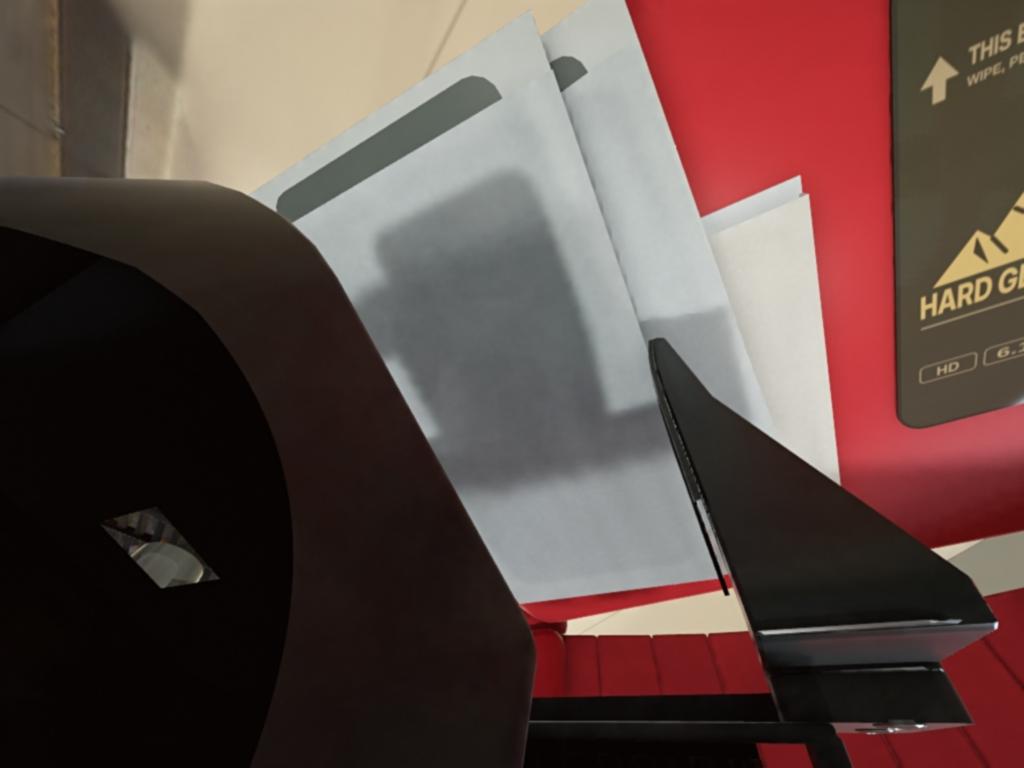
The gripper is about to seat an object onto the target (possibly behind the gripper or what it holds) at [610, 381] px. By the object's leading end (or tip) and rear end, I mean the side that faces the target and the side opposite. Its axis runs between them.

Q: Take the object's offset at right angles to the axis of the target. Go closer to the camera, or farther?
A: Closer.
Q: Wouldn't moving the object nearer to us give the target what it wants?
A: Yes
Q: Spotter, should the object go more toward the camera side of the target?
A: Yes
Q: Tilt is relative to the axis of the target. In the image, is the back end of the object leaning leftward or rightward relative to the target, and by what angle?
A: Leftward, 4.1°
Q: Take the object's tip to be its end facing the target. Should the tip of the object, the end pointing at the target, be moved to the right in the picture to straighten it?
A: No
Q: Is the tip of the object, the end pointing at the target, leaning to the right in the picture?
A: Yes
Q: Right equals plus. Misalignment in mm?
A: -29.1 mm
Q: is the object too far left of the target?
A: yes
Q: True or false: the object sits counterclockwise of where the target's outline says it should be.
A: False.
